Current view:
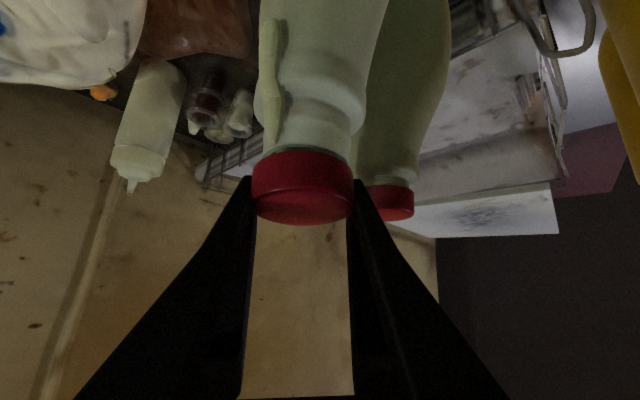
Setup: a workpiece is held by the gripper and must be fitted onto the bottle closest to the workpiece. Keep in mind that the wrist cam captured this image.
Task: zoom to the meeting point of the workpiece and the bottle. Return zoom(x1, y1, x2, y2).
zoom(230, 80, 390, 240)
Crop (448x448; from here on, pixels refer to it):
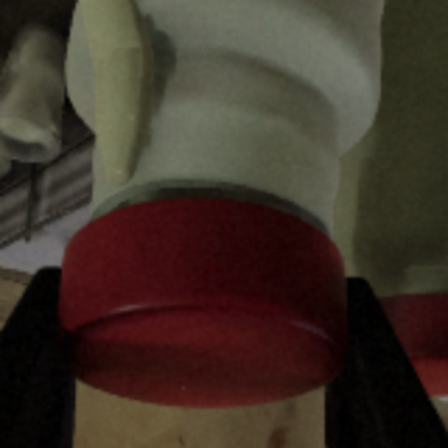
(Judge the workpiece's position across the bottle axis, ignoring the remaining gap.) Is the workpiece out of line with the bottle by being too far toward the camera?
No
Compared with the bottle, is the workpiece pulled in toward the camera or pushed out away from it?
Pushed out
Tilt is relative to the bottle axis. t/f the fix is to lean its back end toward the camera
false
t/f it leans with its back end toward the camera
true
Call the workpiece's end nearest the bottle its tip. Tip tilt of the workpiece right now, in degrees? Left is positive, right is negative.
+3°
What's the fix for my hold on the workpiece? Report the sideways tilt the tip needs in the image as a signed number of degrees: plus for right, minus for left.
3°
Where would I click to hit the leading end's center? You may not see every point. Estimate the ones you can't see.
(205, 276)
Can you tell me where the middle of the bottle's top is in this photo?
(206, 240)
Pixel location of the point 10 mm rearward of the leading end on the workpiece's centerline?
(203, 343)
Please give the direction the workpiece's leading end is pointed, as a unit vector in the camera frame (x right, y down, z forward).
[0.00, -0.92, 0.39]
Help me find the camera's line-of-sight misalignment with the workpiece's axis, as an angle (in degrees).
62
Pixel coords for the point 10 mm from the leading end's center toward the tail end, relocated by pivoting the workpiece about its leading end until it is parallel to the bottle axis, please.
(199, 346)
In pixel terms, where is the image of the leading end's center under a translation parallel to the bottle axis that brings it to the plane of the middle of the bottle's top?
(208, 245)
